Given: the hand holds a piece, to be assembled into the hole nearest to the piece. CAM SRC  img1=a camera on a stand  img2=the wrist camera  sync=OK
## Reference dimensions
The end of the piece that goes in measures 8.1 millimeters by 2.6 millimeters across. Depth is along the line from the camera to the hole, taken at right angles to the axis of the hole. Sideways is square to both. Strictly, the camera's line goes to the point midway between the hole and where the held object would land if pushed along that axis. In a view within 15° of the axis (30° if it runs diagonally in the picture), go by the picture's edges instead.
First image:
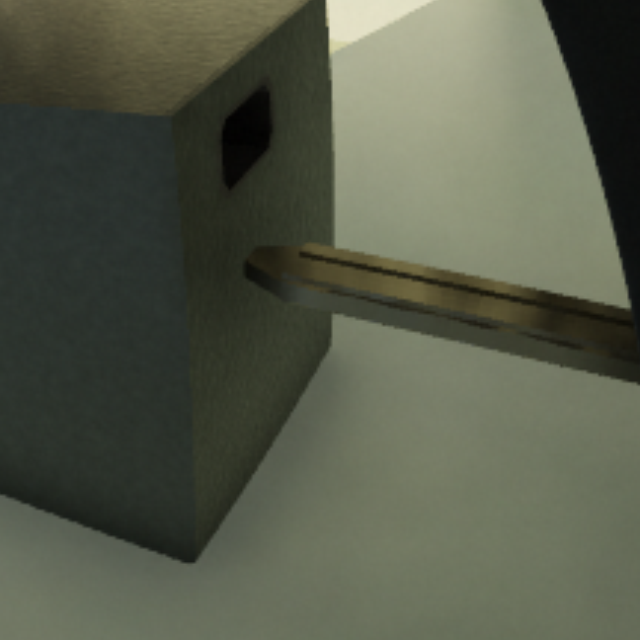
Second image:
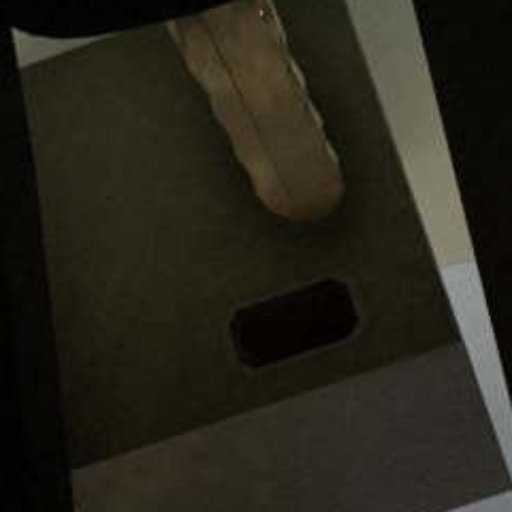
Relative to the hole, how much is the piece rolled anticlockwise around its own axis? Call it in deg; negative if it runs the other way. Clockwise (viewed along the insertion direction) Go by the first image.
-4
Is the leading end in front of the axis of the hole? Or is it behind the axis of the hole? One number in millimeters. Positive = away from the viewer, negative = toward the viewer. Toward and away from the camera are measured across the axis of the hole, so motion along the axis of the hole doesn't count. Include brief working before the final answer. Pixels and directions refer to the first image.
The first image: leading end at (250, 261), hole at (248, 134)
The second image: leading end at (314, 212), hole at (292, 323)
Let g be the gap along the axis, d the offset away from the first image's camera, and s the offset downward in the first image
s ≈ 10.8 mm
In the first image it looks 1.3 mm out along the axis: 0.93 g + 0.36 d - 0.03 s = 1.3
In the second image it looks 7.1 mm across the axis (right is positive): -0.76 d + 0.65 s = 7.1
Solving: g = 1.8 mm, d = -0.1 mm
Final answer: -0.1
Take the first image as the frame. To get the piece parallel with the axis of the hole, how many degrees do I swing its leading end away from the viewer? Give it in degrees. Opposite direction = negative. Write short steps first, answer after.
If it were straight, the piece would be seen about 70° from end-on
It's seen about 71° from end-on
Its tail end leans 71 - 70 = 1° away from the viewer, so its leading end points toward the viewer
Final answer: 1
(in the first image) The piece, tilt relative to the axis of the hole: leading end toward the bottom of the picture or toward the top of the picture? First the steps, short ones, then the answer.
Leading end at (250, 261)
30 mm back along its center line: (591, 336)
If it were straight, that would be at (594, 324)
The difference has a component of 12.3 px toward the bottom of the picture
At about 13.32 px/mm, that's 12.3 / 13.32 = 0.9 mm
Its tail end leans asin(0.9 / 30) = 2° that way, so its leading end points toward the top of the picture
Final answer: Up
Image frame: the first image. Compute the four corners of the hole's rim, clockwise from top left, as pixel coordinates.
(219, 125), (268, 78), (272, 143), (224, 196)
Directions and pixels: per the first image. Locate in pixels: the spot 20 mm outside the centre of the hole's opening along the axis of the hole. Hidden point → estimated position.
(473, 161)
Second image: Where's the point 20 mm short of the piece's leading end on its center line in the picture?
(262, 101)
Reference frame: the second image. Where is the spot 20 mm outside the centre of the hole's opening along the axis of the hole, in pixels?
(239, 231)
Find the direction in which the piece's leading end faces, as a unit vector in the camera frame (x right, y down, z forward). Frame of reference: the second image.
[0.24, 0.47, 0.85]
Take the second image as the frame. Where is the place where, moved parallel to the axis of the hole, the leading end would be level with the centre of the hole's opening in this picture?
(318, 220)
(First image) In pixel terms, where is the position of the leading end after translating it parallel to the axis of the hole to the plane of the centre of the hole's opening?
(231, 258)
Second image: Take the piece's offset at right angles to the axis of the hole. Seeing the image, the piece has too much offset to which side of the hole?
The right
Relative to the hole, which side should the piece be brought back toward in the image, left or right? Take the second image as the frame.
Left
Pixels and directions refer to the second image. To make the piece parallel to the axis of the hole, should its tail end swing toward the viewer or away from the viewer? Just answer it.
Toward
